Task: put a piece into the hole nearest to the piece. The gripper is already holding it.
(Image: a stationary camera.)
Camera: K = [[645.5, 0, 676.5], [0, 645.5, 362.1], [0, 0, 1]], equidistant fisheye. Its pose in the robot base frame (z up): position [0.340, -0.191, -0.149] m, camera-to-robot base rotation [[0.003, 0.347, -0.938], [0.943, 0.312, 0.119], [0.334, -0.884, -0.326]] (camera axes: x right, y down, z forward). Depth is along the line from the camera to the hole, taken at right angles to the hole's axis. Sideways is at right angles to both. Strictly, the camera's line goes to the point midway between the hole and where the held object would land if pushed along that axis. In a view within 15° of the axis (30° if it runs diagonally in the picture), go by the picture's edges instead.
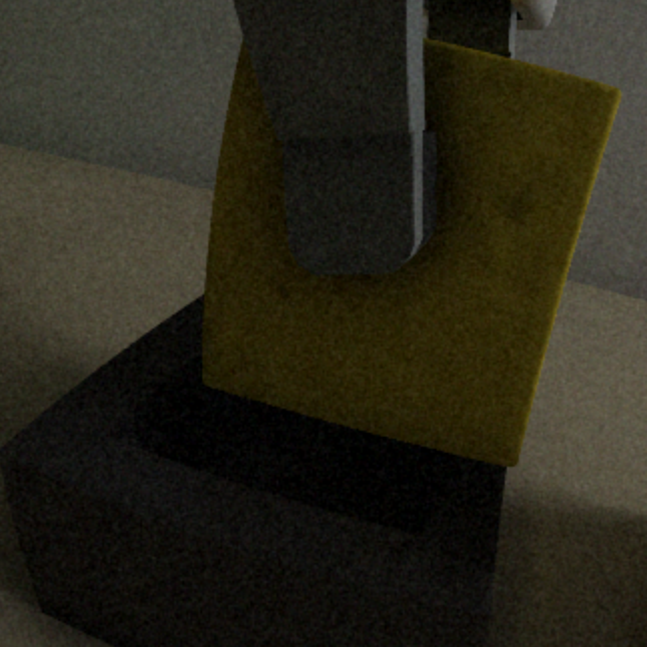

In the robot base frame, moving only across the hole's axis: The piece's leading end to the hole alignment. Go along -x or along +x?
+x
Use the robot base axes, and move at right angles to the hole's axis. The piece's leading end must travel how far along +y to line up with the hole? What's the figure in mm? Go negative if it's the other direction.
-13.2
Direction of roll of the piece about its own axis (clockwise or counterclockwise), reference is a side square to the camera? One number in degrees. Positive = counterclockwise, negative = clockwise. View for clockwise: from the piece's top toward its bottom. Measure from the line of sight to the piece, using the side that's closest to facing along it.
-12
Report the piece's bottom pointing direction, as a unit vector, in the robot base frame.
[0.00, 0.02, -1.00]
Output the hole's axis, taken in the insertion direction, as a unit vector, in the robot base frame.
[0.00, 0.00, -1.00]
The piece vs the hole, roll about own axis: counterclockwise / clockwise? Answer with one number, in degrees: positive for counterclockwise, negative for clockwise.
-1
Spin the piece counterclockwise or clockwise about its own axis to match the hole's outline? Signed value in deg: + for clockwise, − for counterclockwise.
-1
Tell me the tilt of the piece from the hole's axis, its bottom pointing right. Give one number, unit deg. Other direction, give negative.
1
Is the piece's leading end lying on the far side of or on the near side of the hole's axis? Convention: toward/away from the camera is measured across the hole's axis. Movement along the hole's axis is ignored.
Far side
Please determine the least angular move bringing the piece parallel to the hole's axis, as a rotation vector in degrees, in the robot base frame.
[-1, 0, 0]
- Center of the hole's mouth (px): (307, 403)
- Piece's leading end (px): (392, 362)
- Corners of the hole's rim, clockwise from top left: (105, 435), (242, 316), (467, 378), (421, 535)
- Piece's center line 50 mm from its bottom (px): (442, 122)
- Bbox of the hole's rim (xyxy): [105, 316, 467, 535]
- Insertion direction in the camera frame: [-0.33, 0.88, 0.33]
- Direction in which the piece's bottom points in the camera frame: [-0.31, 0.89, 0.33]
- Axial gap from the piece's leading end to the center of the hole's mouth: 9.5 mm
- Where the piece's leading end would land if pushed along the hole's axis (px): (385, 401)
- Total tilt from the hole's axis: 1 degree
